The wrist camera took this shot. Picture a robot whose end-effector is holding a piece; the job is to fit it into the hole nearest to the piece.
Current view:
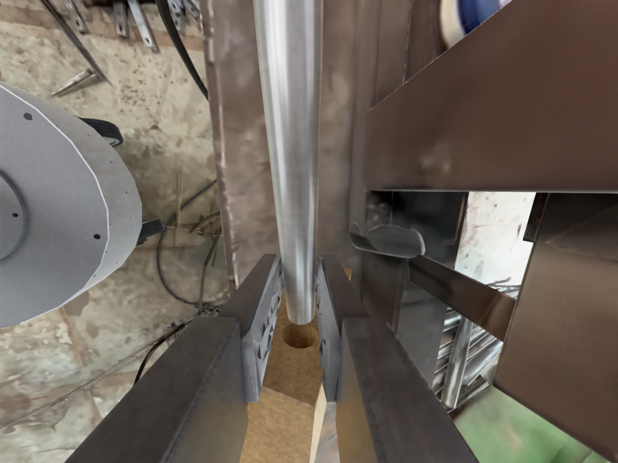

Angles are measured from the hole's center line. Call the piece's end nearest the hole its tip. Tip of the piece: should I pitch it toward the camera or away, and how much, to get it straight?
Toward, 11°

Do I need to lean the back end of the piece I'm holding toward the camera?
No.

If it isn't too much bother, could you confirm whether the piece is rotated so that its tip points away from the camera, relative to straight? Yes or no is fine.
Yes

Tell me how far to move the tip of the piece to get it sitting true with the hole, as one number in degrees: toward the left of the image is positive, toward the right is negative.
5°

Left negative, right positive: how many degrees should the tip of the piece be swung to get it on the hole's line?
-5°
